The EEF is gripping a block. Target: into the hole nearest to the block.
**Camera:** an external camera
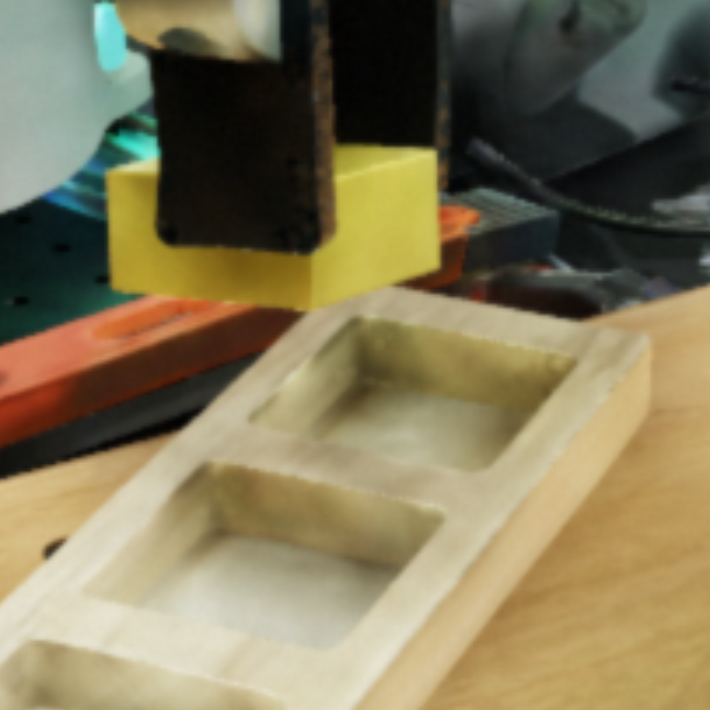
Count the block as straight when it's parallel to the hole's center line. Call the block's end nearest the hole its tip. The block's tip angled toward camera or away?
toward

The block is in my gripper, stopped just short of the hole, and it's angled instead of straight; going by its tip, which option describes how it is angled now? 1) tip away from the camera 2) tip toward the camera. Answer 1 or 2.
2

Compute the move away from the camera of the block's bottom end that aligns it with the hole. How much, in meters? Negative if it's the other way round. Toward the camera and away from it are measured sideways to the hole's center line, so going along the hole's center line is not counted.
-0.0008

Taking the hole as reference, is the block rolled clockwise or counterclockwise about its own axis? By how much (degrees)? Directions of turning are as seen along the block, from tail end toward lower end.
11° clockwise

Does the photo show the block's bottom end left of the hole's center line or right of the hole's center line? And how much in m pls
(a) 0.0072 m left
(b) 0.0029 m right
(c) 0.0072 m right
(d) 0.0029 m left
b

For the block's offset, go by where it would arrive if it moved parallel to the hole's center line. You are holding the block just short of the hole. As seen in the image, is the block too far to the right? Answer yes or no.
Yes

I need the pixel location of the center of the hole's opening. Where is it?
x=266, y=550

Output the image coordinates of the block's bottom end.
x=276, y=281

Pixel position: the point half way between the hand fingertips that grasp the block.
x=299, y=226

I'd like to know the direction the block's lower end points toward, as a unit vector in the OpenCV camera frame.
[0.04, 0.97, 0.24]

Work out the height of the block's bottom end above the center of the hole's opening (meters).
0.0395

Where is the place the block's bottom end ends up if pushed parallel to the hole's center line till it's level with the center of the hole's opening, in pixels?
x=288, y=547

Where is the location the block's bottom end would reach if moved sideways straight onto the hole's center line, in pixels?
x=254, y=284

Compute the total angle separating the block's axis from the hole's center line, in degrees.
14
